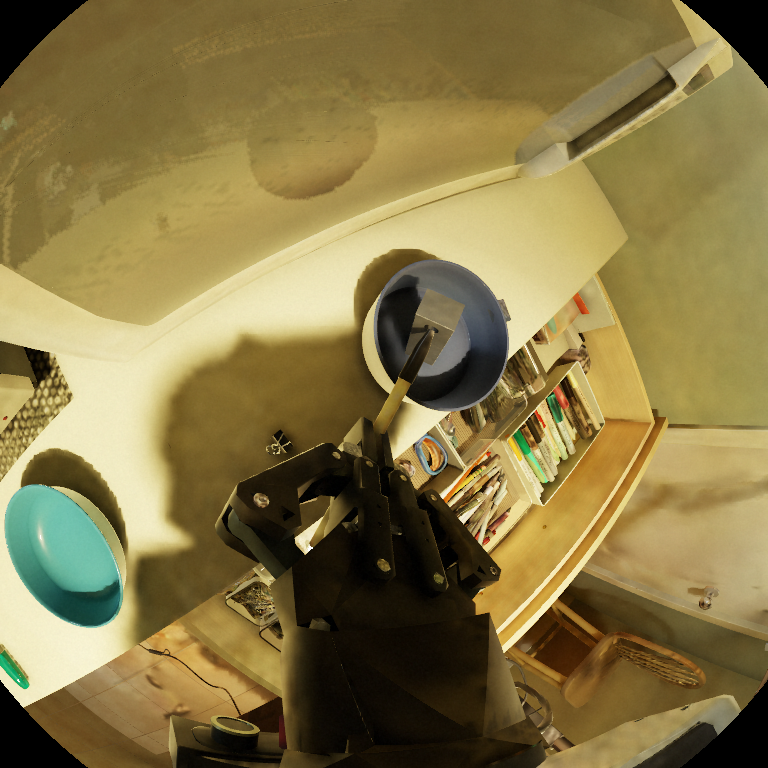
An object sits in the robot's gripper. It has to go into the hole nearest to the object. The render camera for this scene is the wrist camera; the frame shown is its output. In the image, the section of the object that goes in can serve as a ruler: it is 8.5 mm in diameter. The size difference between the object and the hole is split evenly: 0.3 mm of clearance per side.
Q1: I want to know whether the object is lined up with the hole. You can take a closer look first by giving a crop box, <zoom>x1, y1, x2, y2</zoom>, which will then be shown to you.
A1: <zoom>370, 300, 470, 400</zoom>
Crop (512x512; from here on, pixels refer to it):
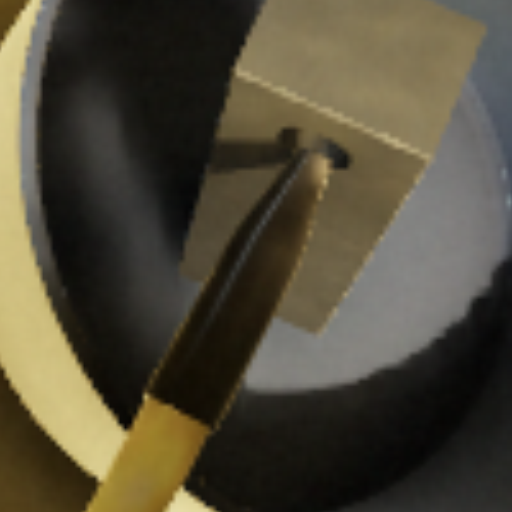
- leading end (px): (315, 155)
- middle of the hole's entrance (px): (314, 148)
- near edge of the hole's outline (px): (321, 134)
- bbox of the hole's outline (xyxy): [278, 127, 351, 169]
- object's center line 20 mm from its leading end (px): (236, 306)
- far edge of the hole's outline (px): (308, 162)
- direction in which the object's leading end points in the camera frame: [0.47, -0.88, 0.07]
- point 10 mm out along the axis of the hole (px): (282, 221)
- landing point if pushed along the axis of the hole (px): (320, 144)
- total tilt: 7.5°
